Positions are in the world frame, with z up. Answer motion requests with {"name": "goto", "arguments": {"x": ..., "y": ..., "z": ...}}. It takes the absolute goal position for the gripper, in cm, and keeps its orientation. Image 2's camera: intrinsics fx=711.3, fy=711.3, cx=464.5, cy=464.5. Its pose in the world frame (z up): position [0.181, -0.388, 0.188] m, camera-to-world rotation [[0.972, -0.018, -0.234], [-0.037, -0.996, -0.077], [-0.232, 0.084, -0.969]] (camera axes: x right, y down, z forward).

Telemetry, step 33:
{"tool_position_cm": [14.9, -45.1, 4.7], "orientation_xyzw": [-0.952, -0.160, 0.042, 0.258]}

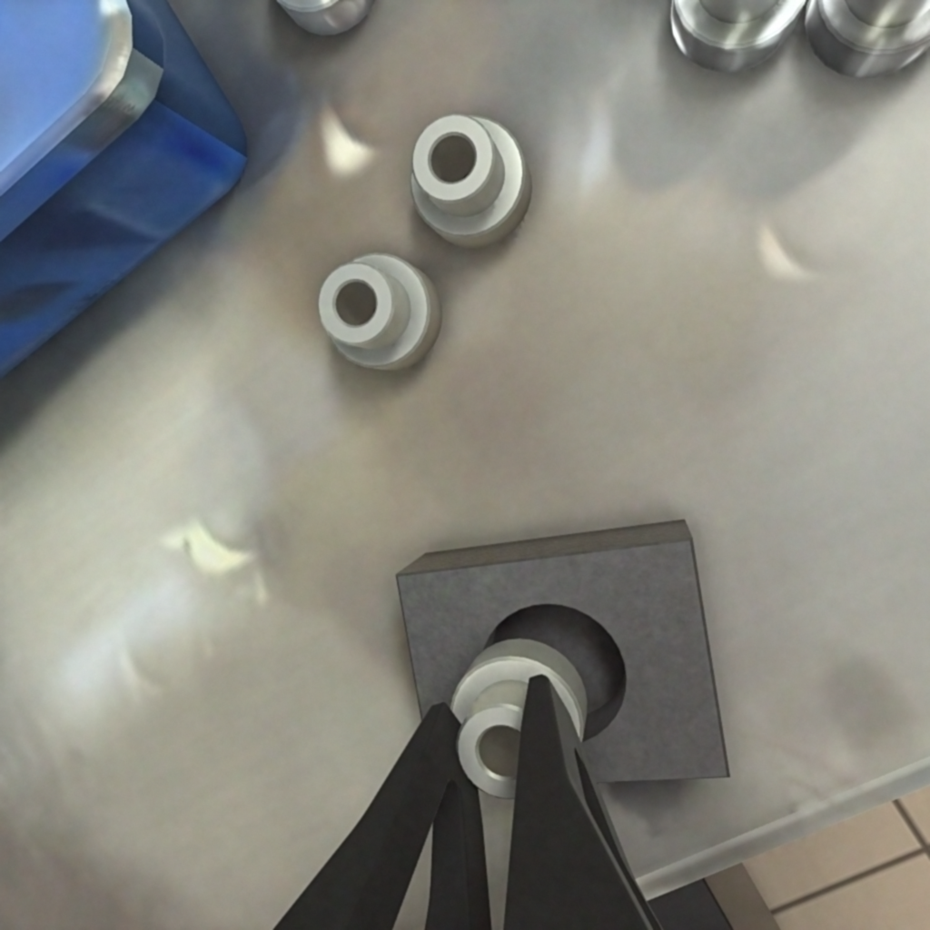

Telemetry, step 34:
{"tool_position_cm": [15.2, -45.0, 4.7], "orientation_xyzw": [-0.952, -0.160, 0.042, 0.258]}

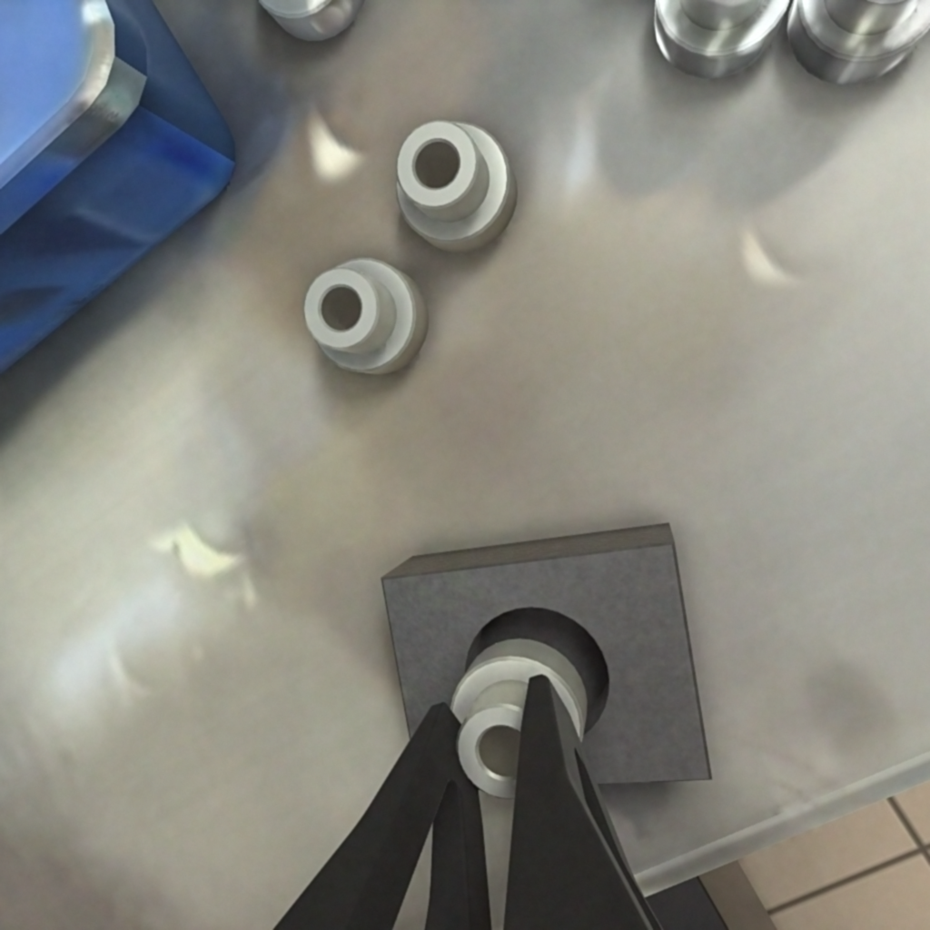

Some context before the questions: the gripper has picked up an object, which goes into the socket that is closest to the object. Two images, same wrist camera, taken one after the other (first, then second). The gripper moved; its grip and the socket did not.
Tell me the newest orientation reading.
[-0.952, -0.160, 0.042, 0.258]
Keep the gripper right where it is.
{"name": "goto", "arguments": {"x": 15.2, "y": -45.0, "z": 4.7}}
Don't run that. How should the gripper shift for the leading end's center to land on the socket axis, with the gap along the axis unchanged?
{"name": "goto", "arguments": {"x": 15.5, "y": -44.5, "z": 4.7}}
